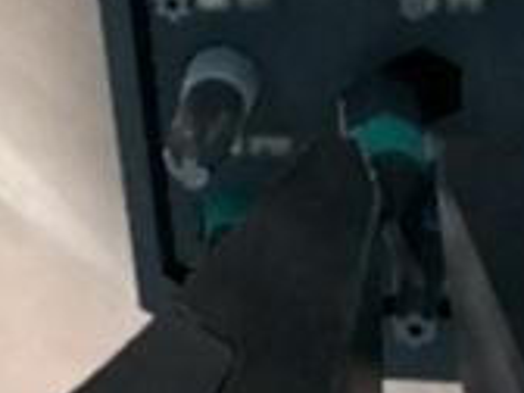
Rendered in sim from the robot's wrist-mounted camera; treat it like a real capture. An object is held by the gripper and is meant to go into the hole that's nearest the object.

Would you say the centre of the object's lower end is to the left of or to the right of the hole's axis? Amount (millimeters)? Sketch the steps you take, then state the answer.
Leading end at (376, 104), hole at (421, 87)
Gap along the axis ≈ 1.3 mm
Pushed straight in, it lands at (377, 97)
Its miss has a component of 42.4 px to the left
Scale that way ≈ 11.45 px/mm
Offset = 42.4 / 11.45 = 3.7 mm
=> 3.7 mm left

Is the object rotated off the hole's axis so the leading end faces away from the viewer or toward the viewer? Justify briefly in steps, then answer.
If it were straight, the object would be seen about 31° from end-on
It's seen about 25° from end-on
Its rear end leans 31 - 25 = 6° toward the viewer, so its leading end points away from the viewer
=> away

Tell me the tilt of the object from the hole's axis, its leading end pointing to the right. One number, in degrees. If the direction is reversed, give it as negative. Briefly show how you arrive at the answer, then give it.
Leading end at (376, 104)
20 mm back along its center line: (397, 216)
If it were straight, that would be at (355, 238)
The difference has a component of 38.7 px to the right
At about 13.43 px/mm, that's 38.7 / 13.43 = 2.9 mm
Its rear end leans asin(2.9 / 20) = 8° that way, so its leading end points to the left
=> -8

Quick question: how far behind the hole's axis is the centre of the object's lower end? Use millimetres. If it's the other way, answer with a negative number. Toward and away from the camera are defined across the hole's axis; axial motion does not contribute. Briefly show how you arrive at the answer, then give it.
Leading end at (376, 104), hole at (421, 87)
Gap along the axis ≈ 1.3 mm
Pushed straight in, it lands at (377, 97)
Its miss has a component of 14.9 px away from the viewer
Scale that way ≈ 9.89 px/mm
Offset = 14.9 / 9.89 = 1.5 mm
=> 1.5

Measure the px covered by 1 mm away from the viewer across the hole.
10.0

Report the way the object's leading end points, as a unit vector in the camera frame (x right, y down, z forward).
[-0.01, -0.43, 0.90]
